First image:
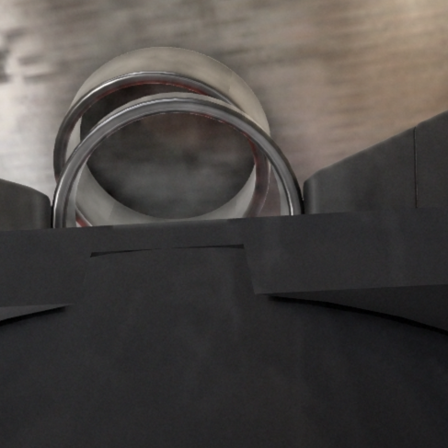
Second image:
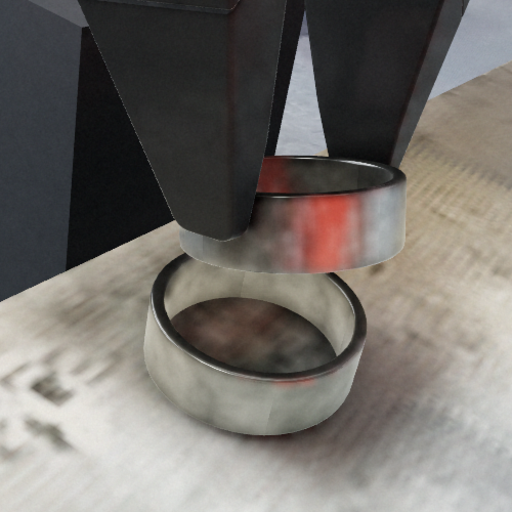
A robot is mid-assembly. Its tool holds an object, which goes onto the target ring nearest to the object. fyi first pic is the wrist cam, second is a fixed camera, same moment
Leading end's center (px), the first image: [177, 209]
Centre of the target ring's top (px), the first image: [158, 172]
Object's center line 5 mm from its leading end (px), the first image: [177, 215]
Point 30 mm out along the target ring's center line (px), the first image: [131, 272]
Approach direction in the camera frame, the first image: [0.15, -0.39, 0.91]
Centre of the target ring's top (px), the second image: [261, 303]
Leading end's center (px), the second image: [292, 241]
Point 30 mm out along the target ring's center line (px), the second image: [294, 151]
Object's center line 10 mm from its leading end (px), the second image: [292, 183]
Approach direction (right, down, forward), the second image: [-0.20, 0.86, 0.48]
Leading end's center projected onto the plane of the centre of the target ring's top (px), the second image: [279, 294]
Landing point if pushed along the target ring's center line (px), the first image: [185, 175]
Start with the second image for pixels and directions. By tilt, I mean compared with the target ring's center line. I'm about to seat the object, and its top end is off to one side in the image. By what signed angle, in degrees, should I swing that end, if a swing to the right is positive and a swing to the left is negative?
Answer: 12°
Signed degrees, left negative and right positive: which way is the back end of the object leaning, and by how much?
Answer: -12°
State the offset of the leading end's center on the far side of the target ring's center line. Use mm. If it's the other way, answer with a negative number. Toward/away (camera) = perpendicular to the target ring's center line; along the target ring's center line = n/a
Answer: 4
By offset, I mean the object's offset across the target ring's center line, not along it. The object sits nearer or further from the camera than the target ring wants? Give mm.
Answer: Further, 4 mm.
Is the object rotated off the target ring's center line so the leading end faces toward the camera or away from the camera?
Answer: Toward
